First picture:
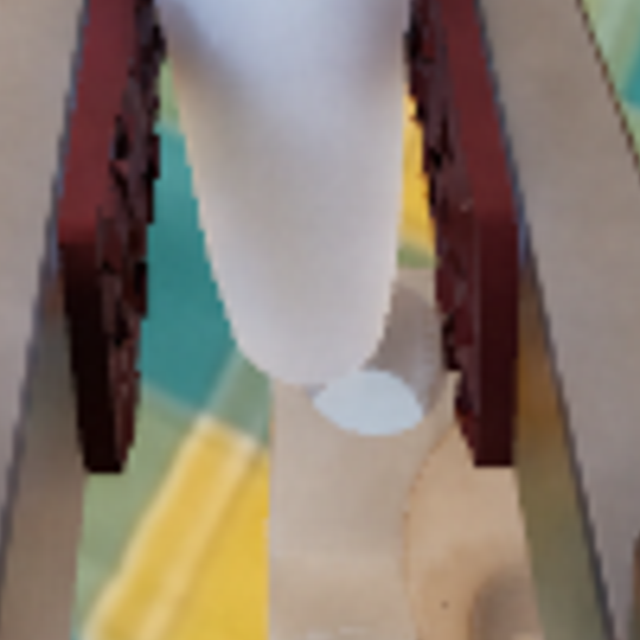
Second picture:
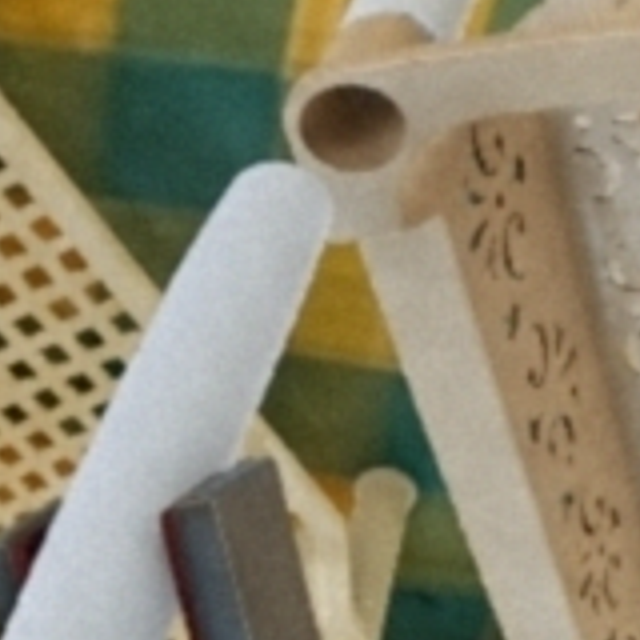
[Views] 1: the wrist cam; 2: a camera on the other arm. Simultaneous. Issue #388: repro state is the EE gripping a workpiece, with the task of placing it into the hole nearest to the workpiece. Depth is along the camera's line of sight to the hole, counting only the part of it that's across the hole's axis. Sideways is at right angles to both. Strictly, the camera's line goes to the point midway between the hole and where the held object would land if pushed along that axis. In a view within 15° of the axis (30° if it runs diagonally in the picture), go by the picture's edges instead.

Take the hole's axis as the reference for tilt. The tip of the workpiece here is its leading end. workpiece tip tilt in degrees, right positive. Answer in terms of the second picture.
2.7
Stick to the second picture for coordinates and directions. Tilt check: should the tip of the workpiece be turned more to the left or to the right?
left
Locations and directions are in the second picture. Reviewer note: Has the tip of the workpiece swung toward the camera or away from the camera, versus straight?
The tip has swung 1.5° away from the camera.
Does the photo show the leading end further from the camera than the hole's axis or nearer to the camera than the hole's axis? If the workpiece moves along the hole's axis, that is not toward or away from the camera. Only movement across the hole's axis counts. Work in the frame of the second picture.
Further
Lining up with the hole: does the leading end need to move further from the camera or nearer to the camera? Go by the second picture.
Nearer
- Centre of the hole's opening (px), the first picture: [372, 354]
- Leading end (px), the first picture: [307, 309]
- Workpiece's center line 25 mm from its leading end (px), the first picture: [299, 207]
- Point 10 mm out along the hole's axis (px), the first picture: [375, 326]
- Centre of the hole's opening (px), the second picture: [352, 128]
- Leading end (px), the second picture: [281, 205]
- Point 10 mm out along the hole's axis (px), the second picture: [335, 168]
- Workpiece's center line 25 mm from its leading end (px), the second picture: [226, 316]
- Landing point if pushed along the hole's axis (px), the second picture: [310, 138]
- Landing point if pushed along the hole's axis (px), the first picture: [308, 356]
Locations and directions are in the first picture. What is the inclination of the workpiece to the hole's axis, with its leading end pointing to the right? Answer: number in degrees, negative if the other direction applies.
1.4
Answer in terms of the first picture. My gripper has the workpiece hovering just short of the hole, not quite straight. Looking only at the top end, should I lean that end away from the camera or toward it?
Toward the camera.
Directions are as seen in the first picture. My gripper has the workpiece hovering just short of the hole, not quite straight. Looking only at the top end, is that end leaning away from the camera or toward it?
Away from the camera.
